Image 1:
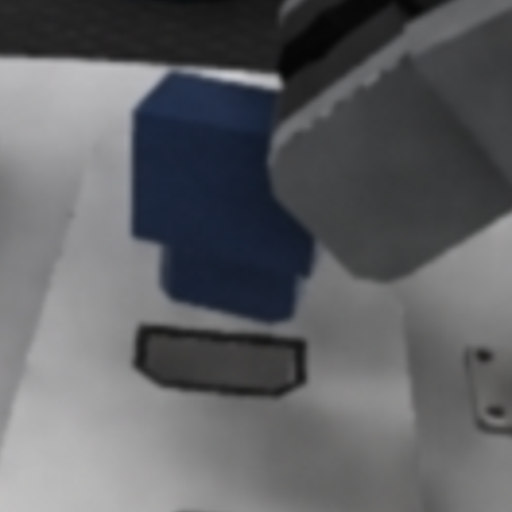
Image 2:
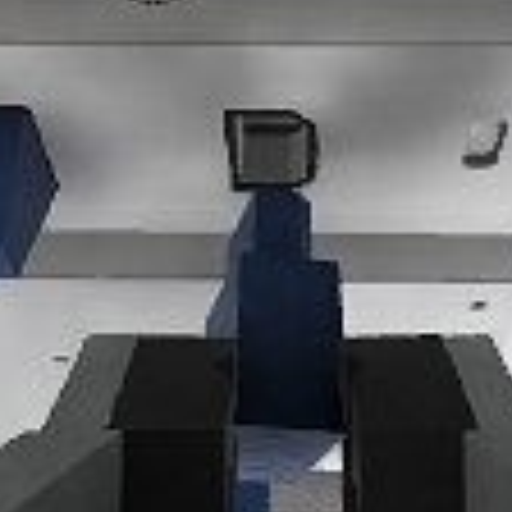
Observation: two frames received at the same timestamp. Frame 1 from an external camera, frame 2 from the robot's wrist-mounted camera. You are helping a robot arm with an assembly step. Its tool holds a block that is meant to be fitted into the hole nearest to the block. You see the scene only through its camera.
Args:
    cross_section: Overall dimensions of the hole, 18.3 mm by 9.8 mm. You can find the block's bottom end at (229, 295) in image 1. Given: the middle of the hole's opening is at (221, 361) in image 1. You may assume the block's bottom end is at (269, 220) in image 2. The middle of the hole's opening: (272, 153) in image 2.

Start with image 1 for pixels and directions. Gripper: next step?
Turn the block 15° anticlockwise, as seen from its back end. Then slide it straight in.

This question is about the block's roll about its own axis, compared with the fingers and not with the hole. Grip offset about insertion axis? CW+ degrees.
+14°

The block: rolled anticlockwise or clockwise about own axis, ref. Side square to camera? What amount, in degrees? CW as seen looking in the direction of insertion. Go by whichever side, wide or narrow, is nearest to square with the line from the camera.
clockwise, 15°
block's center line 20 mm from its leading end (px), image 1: (241, 145)
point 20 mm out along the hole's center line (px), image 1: (233, 220)
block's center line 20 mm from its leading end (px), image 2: (267, 403)
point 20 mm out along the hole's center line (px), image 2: (269, 308)
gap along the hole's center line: 9.7 mm
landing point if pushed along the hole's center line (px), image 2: (270, 152)
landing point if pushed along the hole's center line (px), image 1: (223, 360)
